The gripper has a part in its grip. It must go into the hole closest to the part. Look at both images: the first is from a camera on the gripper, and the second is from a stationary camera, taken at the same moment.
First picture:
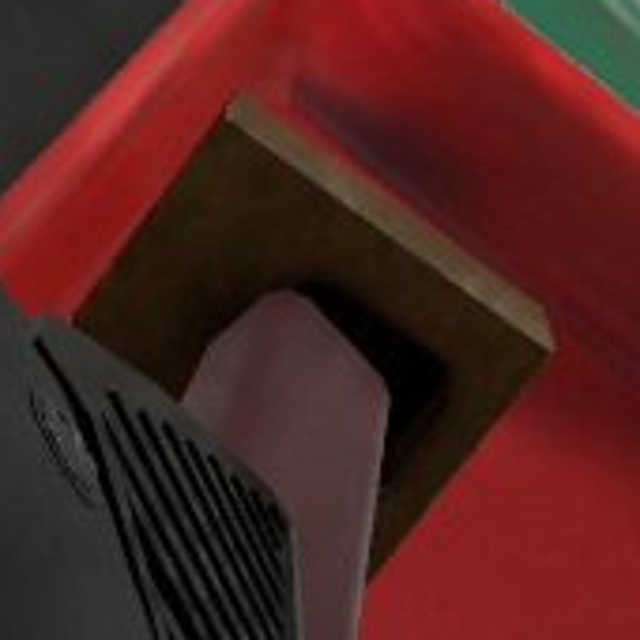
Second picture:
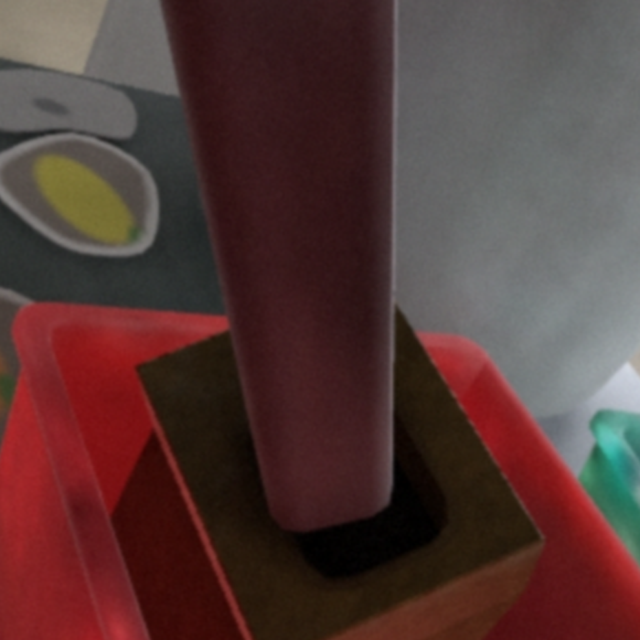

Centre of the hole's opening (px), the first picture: (338, 387)
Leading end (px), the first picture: (294, 381)
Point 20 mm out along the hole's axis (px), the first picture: (333, 446)
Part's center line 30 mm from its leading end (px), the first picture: (266, 471)
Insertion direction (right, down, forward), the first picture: [0.03, -0.22, 0.97]
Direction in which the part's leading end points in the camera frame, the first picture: [0.07, -0.22, 0.97]
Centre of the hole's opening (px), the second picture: (351, 481)
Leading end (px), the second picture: (319, 457)
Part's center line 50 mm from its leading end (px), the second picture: (292, 201)
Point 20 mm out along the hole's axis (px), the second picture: (352, 405)
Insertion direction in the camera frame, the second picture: [0.06, 0.54, 0.84]
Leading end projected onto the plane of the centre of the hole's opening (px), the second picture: (319, 459)
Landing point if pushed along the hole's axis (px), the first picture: (294, 380)
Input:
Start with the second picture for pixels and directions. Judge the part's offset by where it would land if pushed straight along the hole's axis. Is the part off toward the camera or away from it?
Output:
away
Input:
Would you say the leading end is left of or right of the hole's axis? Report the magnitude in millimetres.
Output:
Left, 4.1 mm
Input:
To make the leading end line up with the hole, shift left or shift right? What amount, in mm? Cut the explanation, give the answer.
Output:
Right, 4.1 mm
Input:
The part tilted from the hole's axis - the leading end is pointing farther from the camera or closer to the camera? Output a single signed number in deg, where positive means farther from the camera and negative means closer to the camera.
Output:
-2
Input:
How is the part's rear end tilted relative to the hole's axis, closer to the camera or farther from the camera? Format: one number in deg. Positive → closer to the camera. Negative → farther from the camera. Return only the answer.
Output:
-2
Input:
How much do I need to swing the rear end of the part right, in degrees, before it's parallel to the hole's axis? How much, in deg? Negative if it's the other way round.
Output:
2
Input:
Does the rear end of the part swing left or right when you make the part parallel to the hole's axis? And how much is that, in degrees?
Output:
Right, 2°
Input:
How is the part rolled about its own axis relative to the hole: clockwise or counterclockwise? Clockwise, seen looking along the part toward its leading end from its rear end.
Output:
Clockwise
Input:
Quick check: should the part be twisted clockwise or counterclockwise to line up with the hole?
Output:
counterclockwise
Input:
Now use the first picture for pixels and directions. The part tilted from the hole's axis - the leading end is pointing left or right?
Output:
Right
